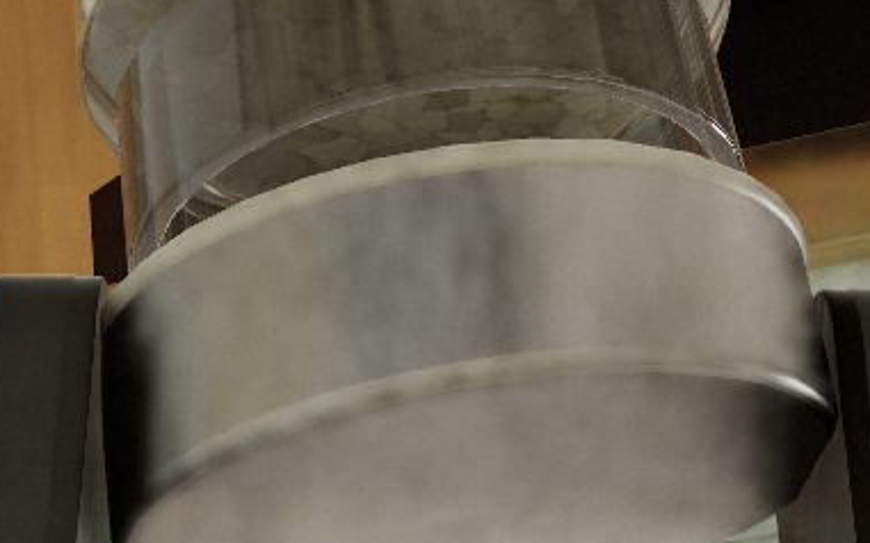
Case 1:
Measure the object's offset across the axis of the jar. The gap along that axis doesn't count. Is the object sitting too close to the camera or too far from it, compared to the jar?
Too far

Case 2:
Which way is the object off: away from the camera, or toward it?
away

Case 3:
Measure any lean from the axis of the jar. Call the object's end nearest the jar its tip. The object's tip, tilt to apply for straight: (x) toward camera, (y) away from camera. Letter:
y
